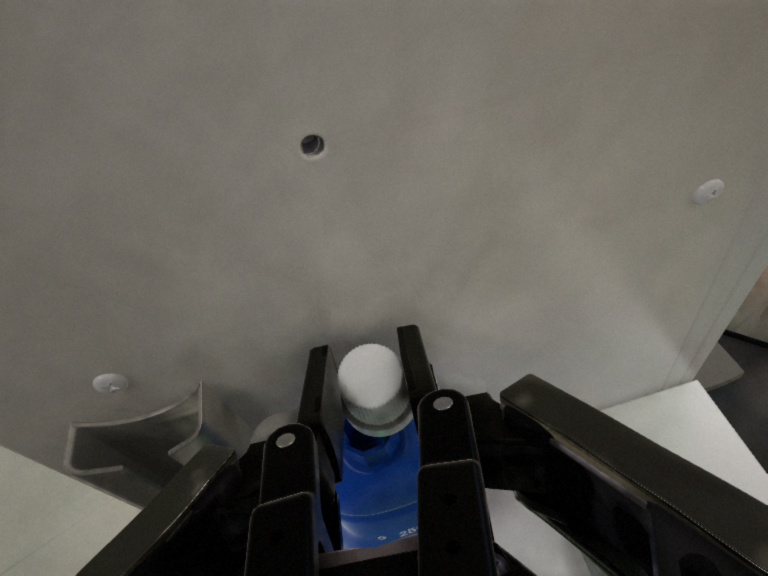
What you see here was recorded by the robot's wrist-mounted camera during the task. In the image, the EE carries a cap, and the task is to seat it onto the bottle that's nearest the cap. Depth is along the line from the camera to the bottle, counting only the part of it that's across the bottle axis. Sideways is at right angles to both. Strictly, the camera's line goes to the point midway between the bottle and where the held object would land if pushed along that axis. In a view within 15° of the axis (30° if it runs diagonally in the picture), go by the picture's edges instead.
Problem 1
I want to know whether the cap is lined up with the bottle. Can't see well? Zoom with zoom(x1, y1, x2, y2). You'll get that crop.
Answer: zoom(300, 340, 450, 490)
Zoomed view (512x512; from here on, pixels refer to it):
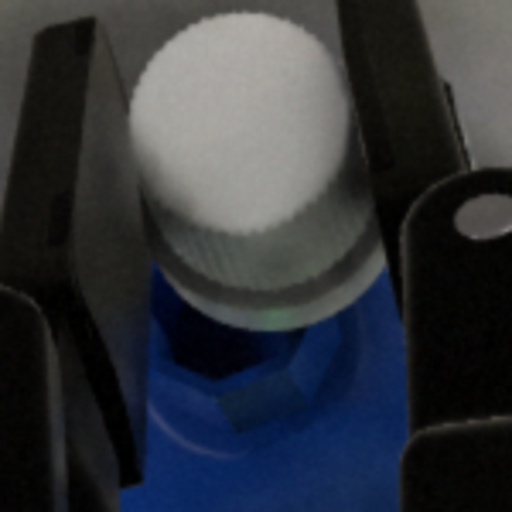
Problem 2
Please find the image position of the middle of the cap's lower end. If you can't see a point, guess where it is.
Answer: (272, 198)
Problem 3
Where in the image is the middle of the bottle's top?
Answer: (224, 297)
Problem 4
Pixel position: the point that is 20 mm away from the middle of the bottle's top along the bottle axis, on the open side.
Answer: (175, 211)
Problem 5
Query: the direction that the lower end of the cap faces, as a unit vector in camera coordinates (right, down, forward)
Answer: [0.13, 0.48, 0.87]
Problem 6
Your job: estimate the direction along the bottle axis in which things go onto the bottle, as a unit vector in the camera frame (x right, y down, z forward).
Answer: [0.19, 0.60, 0.78]
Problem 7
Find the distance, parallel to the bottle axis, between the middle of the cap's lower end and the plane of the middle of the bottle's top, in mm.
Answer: 11.2 mm
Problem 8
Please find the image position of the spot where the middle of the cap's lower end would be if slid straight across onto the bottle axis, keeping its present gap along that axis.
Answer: (198, 251)
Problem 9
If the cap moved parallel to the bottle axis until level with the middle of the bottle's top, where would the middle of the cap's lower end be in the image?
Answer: (294, 246)
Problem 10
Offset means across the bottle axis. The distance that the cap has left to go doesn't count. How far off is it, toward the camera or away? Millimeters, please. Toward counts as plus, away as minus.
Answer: -1.2 mm
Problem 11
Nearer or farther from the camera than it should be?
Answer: farther
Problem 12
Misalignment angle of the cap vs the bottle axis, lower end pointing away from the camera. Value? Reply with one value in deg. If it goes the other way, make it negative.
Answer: +9
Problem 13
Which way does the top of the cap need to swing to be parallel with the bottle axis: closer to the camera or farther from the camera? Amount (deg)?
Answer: Farther, 9°
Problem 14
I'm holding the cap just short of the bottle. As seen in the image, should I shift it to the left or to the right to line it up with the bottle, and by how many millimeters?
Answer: To the left, 8.5 mm
